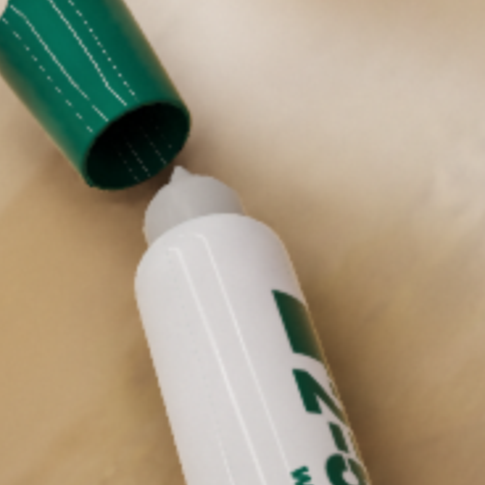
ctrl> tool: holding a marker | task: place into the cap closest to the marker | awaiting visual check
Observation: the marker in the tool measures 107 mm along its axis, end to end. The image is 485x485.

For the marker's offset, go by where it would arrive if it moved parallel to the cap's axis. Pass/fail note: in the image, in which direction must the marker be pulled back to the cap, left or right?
Left
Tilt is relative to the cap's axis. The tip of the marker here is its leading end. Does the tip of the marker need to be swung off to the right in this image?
No.
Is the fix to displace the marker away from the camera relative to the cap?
No
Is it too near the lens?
No
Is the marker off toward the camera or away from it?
away
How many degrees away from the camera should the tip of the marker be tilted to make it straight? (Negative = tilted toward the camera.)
-12°
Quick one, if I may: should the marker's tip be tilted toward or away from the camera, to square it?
Toward
